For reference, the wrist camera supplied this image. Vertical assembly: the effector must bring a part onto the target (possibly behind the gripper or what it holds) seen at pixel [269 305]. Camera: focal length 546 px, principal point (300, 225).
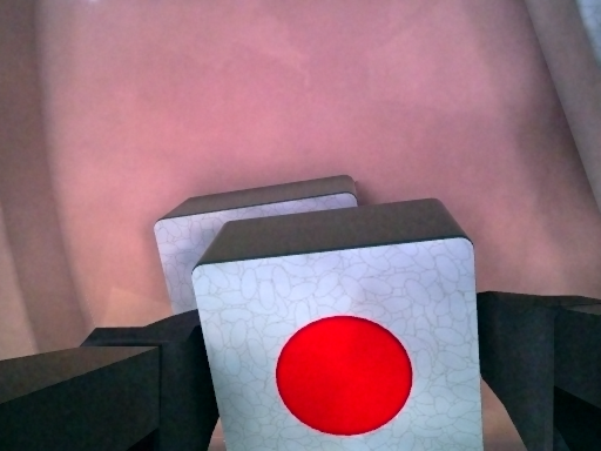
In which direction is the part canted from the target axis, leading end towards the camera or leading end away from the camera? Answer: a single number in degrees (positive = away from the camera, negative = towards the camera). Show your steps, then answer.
If it were straight, the part would be seen about 23° from end-on
It's seen about 25° from end-on
Its rear end leans 25 - 23 = 2° away from the camera, so its leading end points towards the camera
=> -2

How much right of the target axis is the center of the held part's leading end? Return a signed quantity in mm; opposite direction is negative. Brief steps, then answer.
Leading end at (341, 310), target at (269, 305)
Gap along the axis ≈ 3.4 mm
Pushed straight on, it lands at (341, 303)
Its miss has a component of 71.1 px right
Scale that way ≈ 5.55 px/mm
Offset = 71.1 / 5.55 = 12.8 mm
=> 12.8

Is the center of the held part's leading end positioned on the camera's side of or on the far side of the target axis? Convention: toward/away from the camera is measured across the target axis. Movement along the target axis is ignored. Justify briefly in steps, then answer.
Leading end at (341, 310), target at (269, 305)
Gap along the axis ≈ 3.4 mm
Pushed straight on, it lands at (341, 303)
Its miss has a component of 13.0 px towards the camera
Scale that way ≈ 5.18 px/mm
Offset = 13.0 / 5.18 = 2.5 mm
=> camera's side

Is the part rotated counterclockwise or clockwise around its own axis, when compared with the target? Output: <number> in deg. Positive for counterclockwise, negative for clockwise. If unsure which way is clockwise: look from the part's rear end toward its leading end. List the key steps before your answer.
Across its leading end, its midline runs from (238, 320) to (449, 300)
Matched to the target, that would run from (239, 322) to (449, 297)
So it's rolled about 2° clockwise
=> -2

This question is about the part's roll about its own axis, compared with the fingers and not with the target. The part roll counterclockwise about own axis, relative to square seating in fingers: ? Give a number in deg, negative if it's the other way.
2
